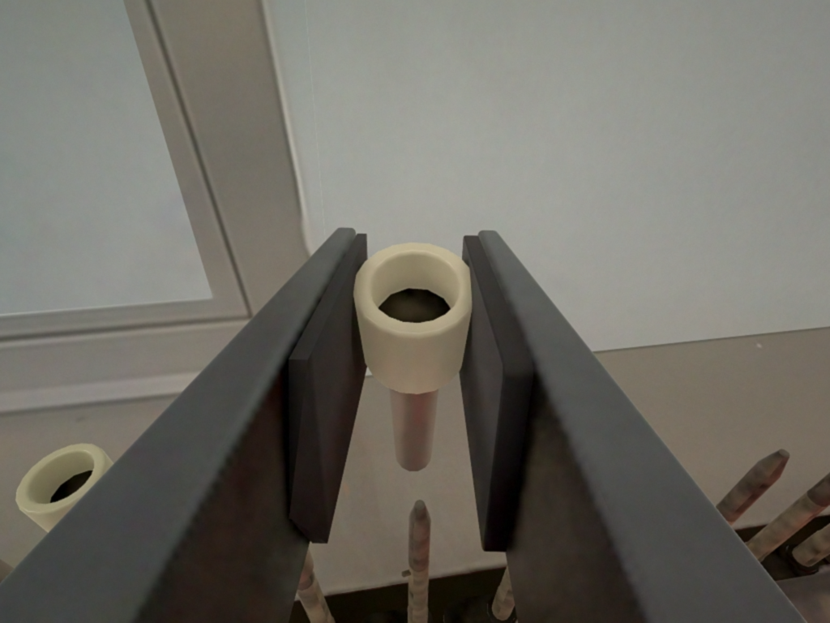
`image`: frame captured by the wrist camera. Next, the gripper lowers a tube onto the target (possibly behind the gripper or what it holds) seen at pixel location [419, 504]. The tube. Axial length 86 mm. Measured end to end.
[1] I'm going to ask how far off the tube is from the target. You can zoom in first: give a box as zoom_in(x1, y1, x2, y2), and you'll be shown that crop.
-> zoom_in(350, 390, 530, 570)
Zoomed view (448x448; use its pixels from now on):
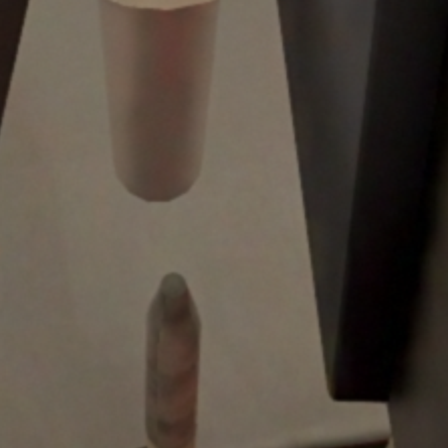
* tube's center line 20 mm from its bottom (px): (158, 99)
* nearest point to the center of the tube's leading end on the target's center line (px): (175, 170)
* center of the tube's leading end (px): (157, 156)
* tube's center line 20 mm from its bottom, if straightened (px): (157, 64)
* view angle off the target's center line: 26.2°
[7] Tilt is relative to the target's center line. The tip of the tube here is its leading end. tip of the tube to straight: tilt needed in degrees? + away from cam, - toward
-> -13.5°
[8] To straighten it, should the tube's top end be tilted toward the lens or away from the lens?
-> Away from the lens, 13.5 degrees.
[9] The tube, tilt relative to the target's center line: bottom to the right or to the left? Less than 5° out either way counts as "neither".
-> neither
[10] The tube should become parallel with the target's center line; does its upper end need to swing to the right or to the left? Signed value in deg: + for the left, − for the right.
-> +0.4
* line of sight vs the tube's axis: 18.6°
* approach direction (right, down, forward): [0.00, 0.77, 0.64]
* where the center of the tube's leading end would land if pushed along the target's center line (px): (157, 271)
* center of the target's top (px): (173, 285)
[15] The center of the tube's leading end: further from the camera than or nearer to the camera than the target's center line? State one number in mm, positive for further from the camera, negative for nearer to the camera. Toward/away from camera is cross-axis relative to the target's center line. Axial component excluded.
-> +2.1
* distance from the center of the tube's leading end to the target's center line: 3.2 mm
